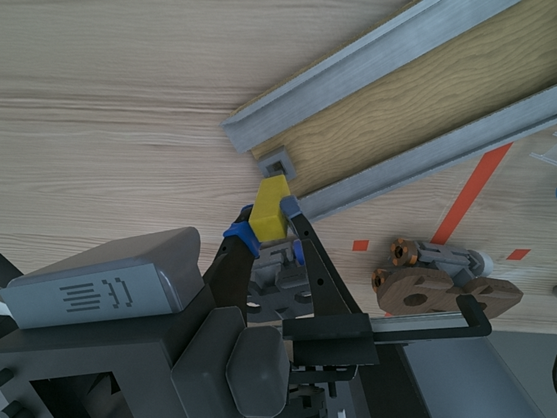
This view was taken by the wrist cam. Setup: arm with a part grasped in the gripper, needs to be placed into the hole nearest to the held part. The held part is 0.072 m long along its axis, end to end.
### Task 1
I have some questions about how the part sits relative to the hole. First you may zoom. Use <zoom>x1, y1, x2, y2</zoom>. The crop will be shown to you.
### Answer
<zoom>220, 130, 320, 230</zoom>
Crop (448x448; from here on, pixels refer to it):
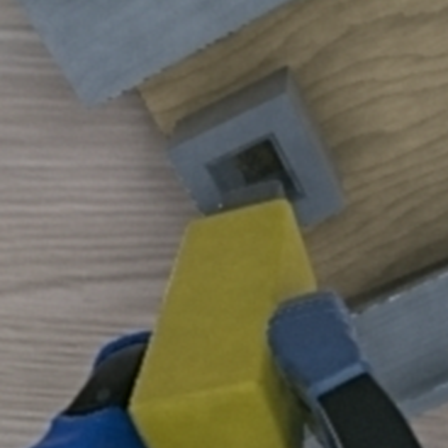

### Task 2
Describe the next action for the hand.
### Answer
Tilt the part's tail end 3° toward the camera, pivoting on its leading end. Roll it 10° counterclockwise, as seen from its tail end. Shift the part 2 mm left and 2 mm toward the camera. Then slide it straight in.

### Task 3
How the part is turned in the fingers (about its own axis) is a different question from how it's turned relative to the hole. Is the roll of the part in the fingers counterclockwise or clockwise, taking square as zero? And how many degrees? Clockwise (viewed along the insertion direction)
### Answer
Clockwise, 1°

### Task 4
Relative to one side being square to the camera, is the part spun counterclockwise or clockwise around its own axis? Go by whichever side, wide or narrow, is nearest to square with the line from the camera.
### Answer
Counterclockwise
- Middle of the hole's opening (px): (255, 181)
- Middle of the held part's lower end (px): (261, 206)
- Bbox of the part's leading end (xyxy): [228, 176, 294, 234]
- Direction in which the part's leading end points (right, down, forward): [0.09, -0.60, 0.79]
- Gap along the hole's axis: 6 mm
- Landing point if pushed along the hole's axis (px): (263, 192)
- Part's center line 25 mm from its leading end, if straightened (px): (254, 265)
